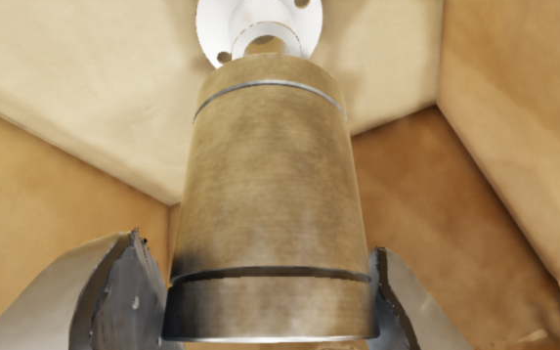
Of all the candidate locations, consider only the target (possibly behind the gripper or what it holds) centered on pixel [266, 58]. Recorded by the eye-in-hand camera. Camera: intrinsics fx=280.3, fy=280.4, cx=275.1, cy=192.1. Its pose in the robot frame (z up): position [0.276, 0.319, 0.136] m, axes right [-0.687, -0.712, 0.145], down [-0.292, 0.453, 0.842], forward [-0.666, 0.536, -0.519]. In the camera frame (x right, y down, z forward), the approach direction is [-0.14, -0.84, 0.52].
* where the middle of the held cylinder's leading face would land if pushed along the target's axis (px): (261, 65)
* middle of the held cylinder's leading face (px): (270, 115)
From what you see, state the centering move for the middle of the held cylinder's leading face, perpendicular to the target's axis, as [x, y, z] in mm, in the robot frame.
[0.5, -3.7, 0.0]
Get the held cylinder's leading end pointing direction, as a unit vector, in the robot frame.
[-0.02, -0.17, -0.99]
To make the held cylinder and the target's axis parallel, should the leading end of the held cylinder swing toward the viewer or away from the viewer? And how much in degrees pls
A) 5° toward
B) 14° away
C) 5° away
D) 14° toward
C
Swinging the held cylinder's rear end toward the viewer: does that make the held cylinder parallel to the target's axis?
yes
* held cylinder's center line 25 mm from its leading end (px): (270, 177)
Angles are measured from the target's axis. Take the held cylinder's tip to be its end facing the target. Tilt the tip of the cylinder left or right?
Left
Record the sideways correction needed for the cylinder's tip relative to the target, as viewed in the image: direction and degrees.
Left, 9°
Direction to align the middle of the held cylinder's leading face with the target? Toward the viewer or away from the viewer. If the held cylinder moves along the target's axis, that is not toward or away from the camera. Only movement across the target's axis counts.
toward
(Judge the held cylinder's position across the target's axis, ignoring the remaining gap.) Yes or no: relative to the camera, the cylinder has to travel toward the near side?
Yes
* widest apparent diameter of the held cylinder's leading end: 148 px
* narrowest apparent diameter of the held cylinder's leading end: 104 px
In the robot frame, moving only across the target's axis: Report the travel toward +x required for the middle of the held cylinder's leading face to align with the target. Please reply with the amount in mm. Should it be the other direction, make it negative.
0.5
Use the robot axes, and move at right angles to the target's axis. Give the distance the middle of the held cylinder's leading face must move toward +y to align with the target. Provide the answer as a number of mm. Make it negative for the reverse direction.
-3.7
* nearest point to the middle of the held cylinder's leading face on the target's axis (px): (277, 108)
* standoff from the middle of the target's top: 29.0 mm
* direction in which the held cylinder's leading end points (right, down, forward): [-0.01, -0.90, 0.43]
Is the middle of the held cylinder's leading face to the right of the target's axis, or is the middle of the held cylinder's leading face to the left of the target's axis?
left
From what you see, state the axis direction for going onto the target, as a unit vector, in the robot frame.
[0.00, 0.00, -1.00]
